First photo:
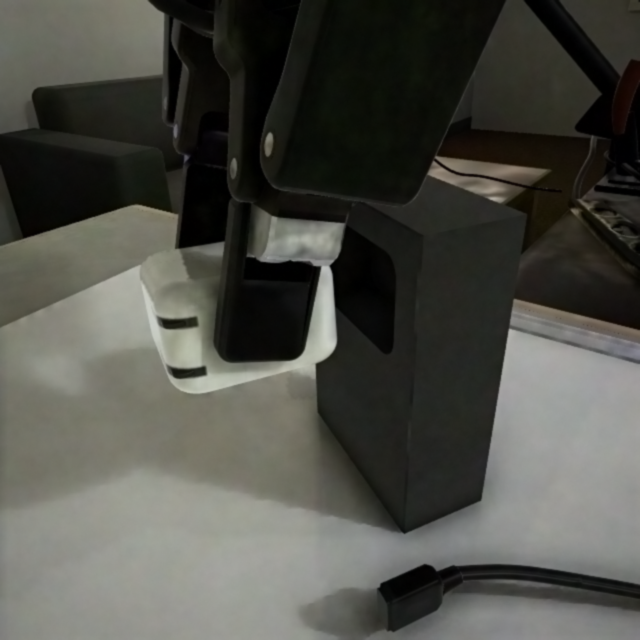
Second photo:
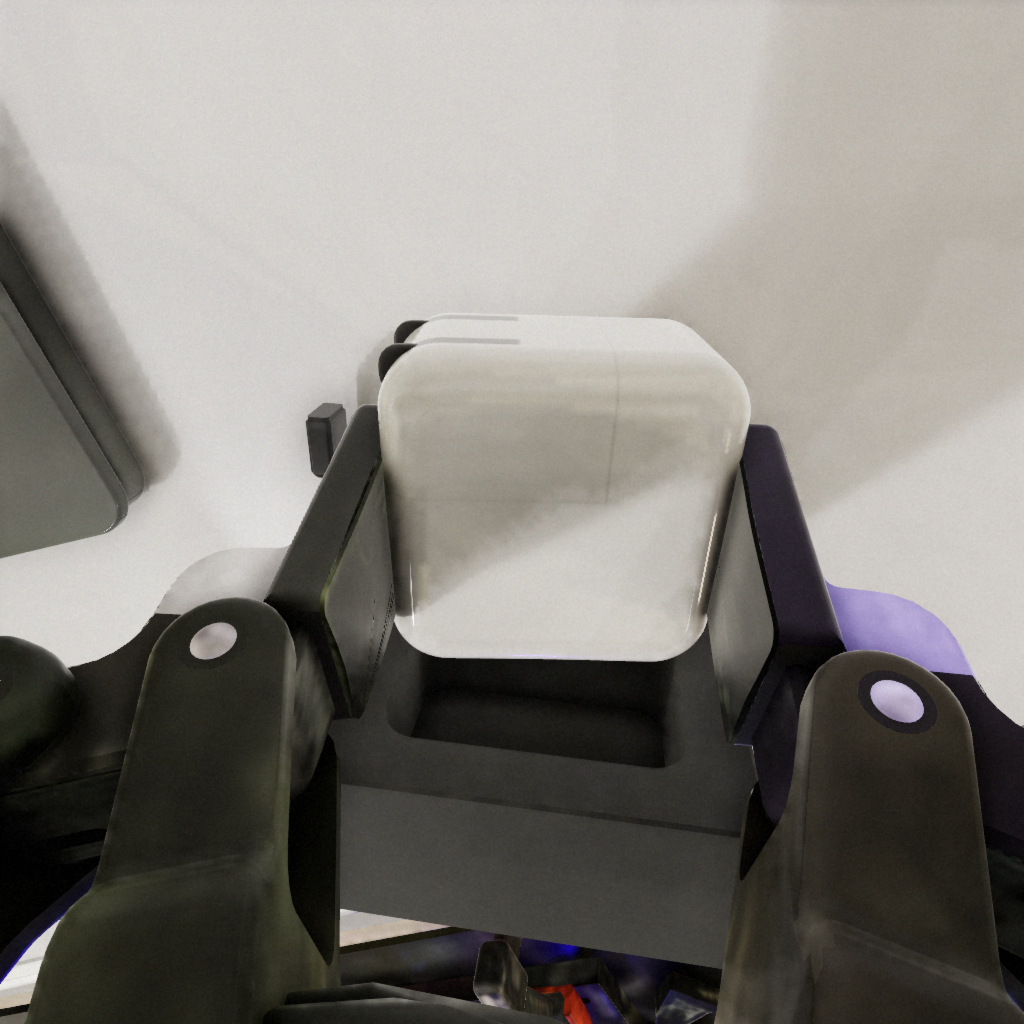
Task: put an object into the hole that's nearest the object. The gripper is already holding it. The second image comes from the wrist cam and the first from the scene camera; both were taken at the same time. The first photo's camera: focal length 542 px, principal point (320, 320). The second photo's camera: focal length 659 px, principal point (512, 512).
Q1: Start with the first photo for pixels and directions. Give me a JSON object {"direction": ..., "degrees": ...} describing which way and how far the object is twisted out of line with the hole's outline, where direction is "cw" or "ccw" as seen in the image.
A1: {"direction": "ccw", "degrees": 8}
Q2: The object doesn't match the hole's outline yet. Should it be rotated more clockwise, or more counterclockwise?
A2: It should be rotated more clockwise.
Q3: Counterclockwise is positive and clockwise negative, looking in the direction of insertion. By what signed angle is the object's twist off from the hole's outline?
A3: +8°
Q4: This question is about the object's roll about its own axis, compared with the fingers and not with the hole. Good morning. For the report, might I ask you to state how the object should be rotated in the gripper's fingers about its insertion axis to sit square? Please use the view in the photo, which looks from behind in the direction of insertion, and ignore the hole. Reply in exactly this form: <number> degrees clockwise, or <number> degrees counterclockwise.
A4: 6 degrees clockwise
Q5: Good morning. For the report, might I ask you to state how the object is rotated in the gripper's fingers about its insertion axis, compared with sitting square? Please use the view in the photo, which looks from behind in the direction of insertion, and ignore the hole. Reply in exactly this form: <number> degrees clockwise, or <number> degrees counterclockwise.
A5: 6 degrees counterclockwise
